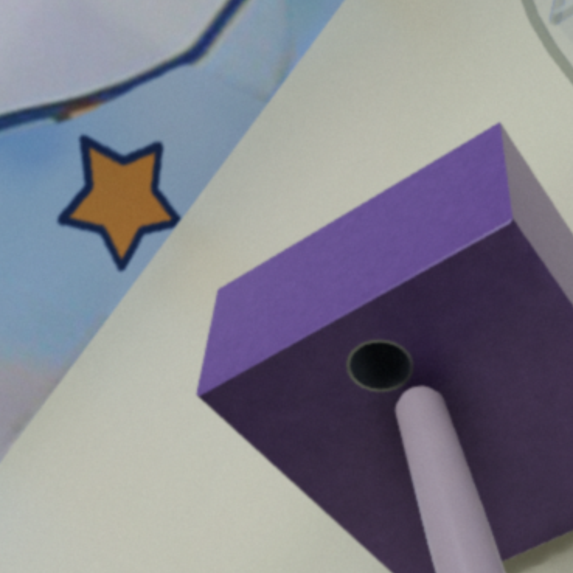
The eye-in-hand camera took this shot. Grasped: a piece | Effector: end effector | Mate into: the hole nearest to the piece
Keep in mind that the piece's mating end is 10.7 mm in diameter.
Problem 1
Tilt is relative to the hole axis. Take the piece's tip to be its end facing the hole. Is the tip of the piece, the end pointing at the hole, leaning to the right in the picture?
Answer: No
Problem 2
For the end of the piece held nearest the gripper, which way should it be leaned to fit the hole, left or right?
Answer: left
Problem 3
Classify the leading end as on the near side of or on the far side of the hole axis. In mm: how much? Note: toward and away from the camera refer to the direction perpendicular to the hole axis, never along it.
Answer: 5.9 mm to the far side
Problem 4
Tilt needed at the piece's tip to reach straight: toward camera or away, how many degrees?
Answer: Away, 5°
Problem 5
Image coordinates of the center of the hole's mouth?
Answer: [380, 366]
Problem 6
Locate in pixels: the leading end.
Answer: [417, 399]
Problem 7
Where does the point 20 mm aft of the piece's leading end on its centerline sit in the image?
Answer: [440, 474]
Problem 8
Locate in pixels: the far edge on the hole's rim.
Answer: [380, 389]
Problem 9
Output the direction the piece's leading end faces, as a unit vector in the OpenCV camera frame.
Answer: [-0.26, -0.75, 0.60]
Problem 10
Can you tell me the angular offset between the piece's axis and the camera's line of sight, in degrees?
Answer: 48
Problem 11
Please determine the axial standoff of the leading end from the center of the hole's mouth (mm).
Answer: 3.1
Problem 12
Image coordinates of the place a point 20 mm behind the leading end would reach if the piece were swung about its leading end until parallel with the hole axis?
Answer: [418, 469]
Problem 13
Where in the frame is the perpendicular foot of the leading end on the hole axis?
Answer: [379, 376]
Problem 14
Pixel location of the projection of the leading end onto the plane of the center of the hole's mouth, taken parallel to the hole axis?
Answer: [417, 389]
